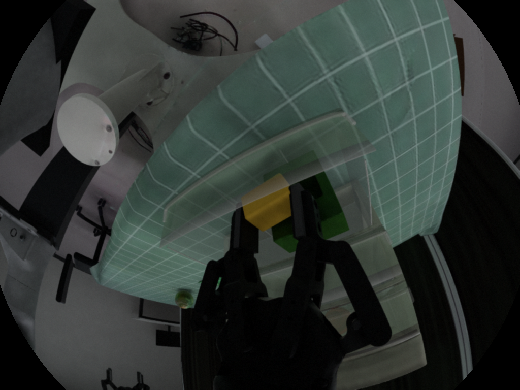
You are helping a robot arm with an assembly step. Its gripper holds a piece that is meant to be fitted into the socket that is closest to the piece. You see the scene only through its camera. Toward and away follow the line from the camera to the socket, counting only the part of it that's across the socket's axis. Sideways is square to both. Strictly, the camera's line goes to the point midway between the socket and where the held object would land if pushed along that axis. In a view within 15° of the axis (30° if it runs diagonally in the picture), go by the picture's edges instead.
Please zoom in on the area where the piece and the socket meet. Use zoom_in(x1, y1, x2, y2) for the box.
zoom_in(220, 150, 350, 280)
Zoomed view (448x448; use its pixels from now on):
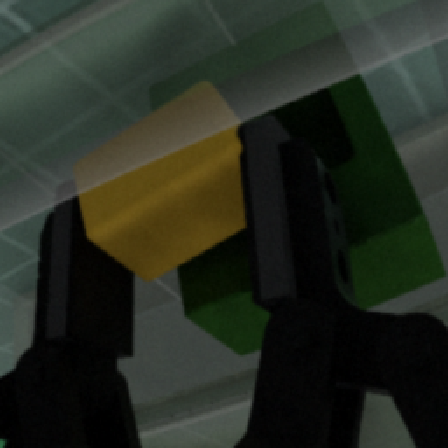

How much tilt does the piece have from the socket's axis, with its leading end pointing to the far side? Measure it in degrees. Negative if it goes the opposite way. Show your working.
If it were straight, the piece would be seen about 40° from end-on
It's seen about 41° from end-on
Its rear end leans 41 - 40 = 1° to the far side, so its leading end points to the near side
Answer: -1

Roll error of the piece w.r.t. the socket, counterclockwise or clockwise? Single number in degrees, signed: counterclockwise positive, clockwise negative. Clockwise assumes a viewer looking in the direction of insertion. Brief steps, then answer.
Across its leading end, its midline runs from (137, 248) to (269, 169)
Matched to the socket, that would run from (136, 240) to (273, 178)
So it's rolled about 8° counterclockwise
Answer: 8

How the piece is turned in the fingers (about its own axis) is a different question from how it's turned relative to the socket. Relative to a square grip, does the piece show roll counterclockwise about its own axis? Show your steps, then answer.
Across its leading end, its midline runs from (137, 248) to (269, 169)
Square in the fingers, that would run from (135, 228) to (275, 190)
So it's rolled about 19° counterclockwise
Answer: Yes

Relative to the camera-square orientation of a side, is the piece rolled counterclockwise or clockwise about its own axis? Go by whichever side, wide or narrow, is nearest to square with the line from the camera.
Clockwise

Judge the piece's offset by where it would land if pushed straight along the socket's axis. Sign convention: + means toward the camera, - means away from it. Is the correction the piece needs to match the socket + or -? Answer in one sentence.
The correction is -.

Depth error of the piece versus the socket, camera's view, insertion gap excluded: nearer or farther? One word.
nearer
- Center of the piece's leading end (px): (202, 210)
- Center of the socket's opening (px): (270, 151)
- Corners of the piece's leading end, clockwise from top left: (128, 213), (253, 136), (287, 206), (148, 286)
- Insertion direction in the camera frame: [0.52, 0.52, 0.67]
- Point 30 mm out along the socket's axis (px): (214, 73)
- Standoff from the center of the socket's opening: 4.4 mm
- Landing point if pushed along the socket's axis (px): (210, 219)
